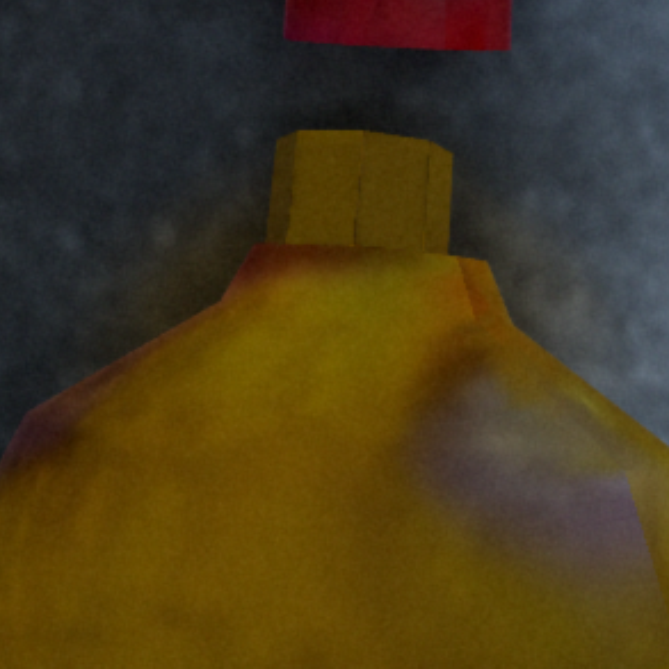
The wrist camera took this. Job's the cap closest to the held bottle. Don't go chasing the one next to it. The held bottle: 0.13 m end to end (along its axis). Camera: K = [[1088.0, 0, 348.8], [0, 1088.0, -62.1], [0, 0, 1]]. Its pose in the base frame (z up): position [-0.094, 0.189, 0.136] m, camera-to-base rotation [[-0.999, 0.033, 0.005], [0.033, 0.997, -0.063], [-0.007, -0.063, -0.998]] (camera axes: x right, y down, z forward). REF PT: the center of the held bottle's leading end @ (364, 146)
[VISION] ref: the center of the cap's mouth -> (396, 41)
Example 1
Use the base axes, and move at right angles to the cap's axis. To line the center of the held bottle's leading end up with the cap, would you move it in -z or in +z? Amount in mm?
Can't tell exactly from this view: probably between 13.0 mm -z and 3.0 mm +z. A closer look or another angle would help.
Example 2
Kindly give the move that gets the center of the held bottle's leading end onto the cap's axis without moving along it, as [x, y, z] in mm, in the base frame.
[-2.2, 0.2, 0.1]
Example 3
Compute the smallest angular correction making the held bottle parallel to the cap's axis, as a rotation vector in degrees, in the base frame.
[-17, 2, 1]
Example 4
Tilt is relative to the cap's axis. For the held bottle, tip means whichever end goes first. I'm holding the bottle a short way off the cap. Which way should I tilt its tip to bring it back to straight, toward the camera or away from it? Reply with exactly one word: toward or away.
toward
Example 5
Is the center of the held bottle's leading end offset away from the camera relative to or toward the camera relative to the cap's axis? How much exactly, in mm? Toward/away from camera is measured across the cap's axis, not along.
Can't tell exactly from this view: somewhere between 6.0 mm toward and 15.0 mm away. I'd look again from closer, or from another side.
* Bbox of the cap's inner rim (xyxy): [301, 34, 491, 49]
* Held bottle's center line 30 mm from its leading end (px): (334, 534)
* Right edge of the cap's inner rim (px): (493, 48)
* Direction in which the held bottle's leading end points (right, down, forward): [0.08, -0.93, 0.35]
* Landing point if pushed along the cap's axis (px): (371, 40)
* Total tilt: 18 degrees
